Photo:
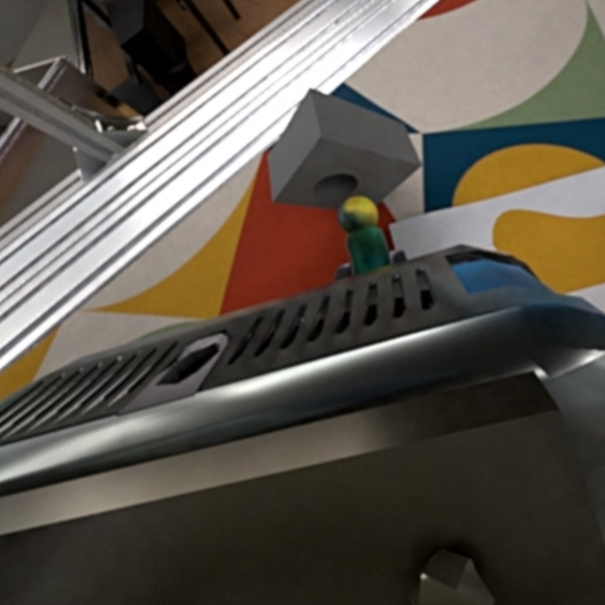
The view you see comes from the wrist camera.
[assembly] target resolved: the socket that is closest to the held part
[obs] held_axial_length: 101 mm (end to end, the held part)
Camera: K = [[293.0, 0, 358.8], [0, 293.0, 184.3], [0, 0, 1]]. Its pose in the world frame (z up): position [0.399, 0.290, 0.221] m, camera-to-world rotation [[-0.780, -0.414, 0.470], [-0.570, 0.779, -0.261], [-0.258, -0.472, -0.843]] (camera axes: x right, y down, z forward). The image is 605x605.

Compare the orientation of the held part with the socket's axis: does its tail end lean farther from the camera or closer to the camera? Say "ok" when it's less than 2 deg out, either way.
Farther

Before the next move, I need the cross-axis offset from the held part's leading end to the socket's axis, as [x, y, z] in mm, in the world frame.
[5.7, 6.9, 1.6]

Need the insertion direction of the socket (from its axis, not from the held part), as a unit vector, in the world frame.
[0.77, -0.63, 0.00]
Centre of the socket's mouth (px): [335, 187]
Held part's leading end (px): [352, 197]
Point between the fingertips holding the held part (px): [374, 269]
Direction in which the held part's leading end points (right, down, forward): [-0.28, -0.91, 0.31]
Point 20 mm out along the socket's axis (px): [341, 212]
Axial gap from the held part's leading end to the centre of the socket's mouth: 11.3 mm
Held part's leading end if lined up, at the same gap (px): [339, 201]
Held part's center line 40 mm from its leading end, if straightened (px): [368, 254]
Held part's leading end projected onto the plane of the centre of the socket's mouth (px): [348, 184]
